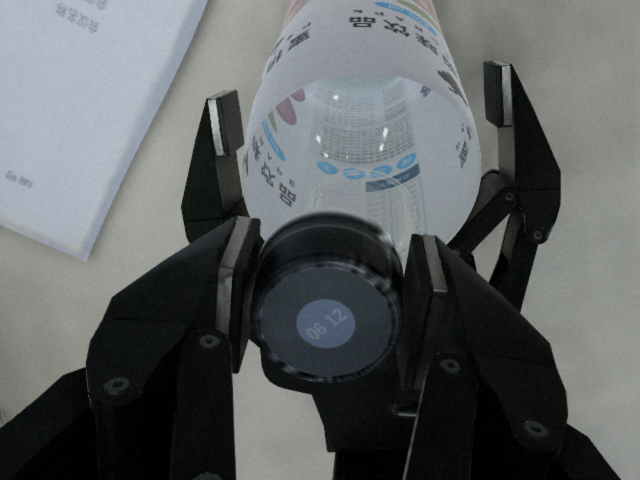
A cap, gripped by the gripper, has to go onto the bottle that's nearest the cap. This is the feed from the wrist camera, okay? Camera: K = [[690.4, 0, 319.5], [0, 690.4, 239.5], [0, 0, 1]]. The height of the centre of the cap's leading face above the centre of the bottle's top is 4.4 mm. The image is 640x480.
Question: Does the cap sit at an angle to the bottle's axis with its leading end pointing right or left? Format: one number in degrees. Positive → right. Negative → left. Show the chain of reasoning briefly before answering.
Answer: Leading end at (329, 272)
20 mm back along its center line: (326, 324)
If it were straight, that would be at (325, 333)
The difference has a component of 0.2 px right
At about 5.13 px/mm, that's 0.2 / 5.13 = 0.0 mm
Its rear end leans asin(0.0 / 20) = 0° that way
So: 0

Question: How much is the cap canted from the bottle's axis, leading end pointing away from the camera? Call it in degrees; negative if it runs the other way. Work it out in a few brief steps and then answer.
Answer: If it were straight, the cap would be seen about 37° from end-on
It's seen about 30° from end-on
Its rear end leans 37 - 30 = 7° towards the camera, so its leading end points away from the camera
So: 7

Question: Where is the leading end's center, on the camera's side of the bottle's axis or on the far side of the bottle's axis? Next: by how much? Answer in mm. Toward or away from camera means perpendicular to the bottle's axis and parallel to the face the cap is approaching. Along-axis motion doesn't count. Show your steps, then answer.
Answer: Leading end at (329, 272), bottle at (359, 264)
Gap along the axis ≈ 4.4 mm
Pushed straight on, it lands at (330, 260)
Its miss has a component of 2.2 px towards the camera
Scale that way ≈ 3.61 px/mm
Offset = 2.2 / 3.61 = 0.6 mm
So: camera's side, 0.6 mm

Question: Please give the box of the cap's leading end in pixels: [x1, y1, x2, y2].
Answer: [257, 206, 402, 331]

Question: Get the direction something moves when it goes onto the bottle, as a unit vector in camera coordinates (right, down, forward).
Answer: [0.05, -0.56, 0.83]

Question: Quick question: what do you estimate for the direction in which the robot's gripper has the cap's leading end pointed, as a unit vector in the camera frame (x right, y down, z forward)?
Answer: [0.05, -0.46, 0.89]
